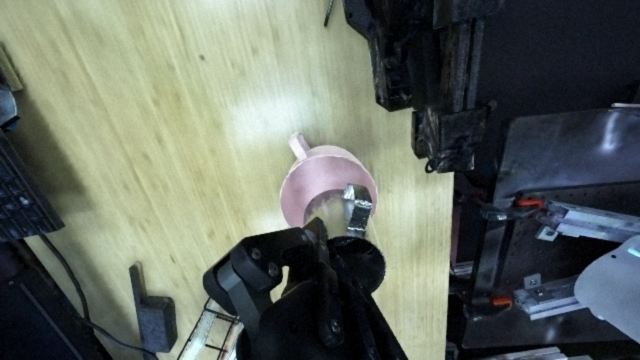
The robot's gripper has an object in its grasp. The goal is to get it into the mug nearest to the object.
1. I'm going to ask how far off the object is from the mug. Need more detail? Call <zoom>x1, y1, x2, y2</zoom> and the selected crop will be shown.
<zoom>220, 110, 400, 290</zoom>
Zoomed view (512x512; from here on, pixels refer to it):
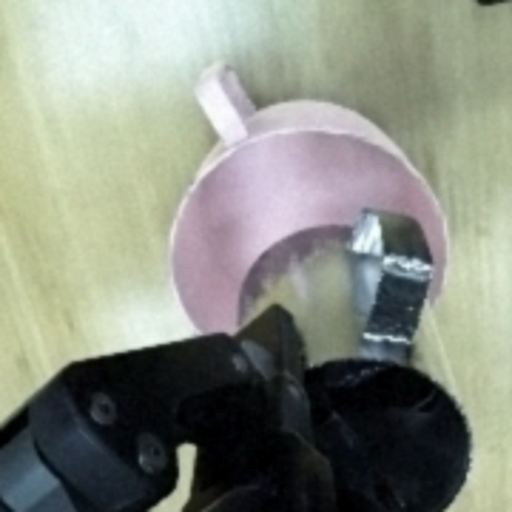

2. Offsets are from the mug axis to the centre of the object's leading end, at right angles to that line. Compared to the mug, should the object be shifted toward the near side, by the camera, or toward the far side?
Toward the near side, 6.7 mm.

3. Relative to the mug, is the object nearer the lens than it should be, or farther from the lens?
Farther
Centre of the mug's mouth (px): (308, 264)
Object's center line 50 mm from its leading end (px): (342, 384)
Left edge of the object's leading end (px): (239, 320)
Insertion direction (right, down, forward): [-0.01, -0.35, 0.94]
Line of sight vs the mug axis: 26°

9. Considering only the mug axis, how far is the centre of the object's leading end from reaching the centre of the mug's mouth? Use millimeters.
Unclear from this far: probably 7 to 37 mm. A closer look would help.
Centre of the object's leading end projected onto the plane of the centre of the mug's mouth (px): (326, 275)
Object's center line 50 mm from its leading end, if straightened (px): (342, 385)
